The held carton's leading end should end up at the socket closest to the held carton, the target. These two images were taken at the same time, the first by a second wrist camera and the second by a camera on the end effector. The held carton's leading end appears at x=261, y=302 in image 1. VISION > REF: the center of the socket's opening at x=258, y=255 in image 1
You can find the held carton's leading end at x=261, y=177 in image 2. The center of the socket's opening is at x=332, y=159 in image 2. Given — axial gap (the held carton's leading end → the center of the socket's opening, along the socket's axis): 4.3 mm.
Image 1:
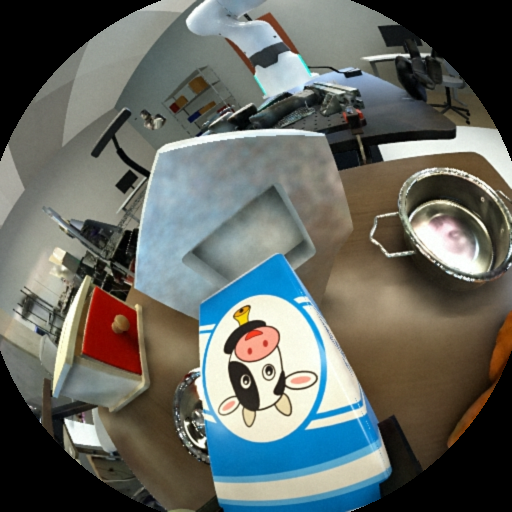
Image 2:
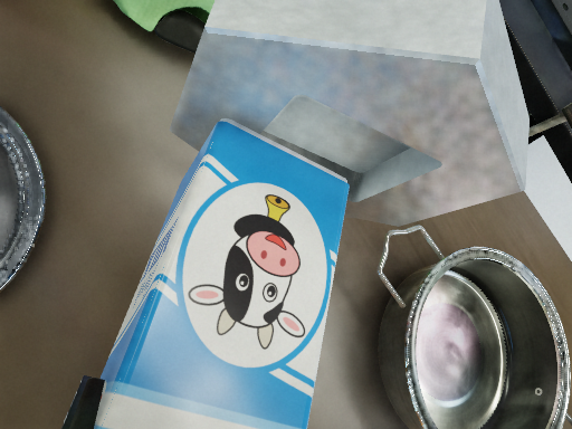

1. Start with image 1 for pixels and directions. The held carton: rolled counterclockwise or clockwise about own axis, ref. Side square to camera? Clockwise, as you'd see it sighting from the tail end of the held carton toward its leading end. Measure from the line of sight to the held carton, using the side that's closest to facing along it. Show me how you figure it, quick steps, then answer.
Across its leading end, its midline runs from x=227, y=322 to x=298, y=278
Square to the camera, that would run from x=219, y=314 to x=302, y=288
So it's rolled about 21° counterclockwise
Answer: Counterclockwise
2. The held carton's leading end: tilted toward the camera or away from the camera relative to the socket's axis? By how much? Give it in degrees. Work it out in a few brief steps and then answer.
If it were straight, the held carton would be seen about 57° from end-on
It's seen about 49° from end-on
Its tail end leans 57 - 49 = 8° toward the camera, so its leading end points away from the camera
Answer: Away, 8 degrees
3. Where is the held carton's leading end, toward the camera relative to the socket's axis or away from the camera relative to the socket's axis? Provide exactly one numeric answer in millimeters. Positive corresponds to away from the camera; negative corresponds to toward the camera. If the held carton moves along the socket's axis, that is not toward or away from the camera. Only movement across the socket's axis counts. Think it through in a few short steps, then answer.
Image 1: leading end at x=261, y=302, socket at x=258, y=255
Image 2: leading end at x=261, y=177, socket at x=332, y=159
Let g be the gap along the axis, d the offset away from image 1's camera, and s the offset to the right in image 1
s ≈ -7.2 mm
In image 1 it looks 18.3 mm out along the axis: 0.7 g + 0.72 d + 0.05 s = 18.3
In image 2 it looks -19.3 mm across the axis (right is positive): -0.62 d + 0.78 s = -19.3
Solving: g = 4.0 mm, d = 22.1 mm
Answer: 22.1
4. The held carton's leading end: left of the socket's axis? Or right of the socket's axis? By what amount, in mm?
Left, 7.2 mm
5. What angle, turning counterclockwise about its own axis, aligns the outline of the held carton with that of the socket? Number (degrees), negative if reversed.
1
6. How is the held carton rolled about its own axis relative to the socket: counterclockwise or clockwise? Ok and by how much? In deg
Clockwise, 1 degree
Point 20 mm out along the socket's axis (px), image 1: x=281, y=297
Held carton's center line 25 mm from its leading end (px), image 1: x=276, y=351
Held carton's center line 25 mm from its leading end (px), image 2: x=238, y=252
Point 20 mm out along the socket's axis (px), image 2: x=316, y=228
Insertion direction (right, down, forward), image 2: [0.24, -0.92, 0.32]
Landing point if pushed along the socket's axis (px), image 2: x=265, y=164
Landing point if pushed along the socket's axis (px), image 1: x=257, y=295
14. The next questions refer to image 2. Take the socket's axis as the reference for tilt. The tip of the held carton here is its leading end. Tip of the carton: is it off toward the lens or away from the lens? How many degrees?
Away from the lens, 10°
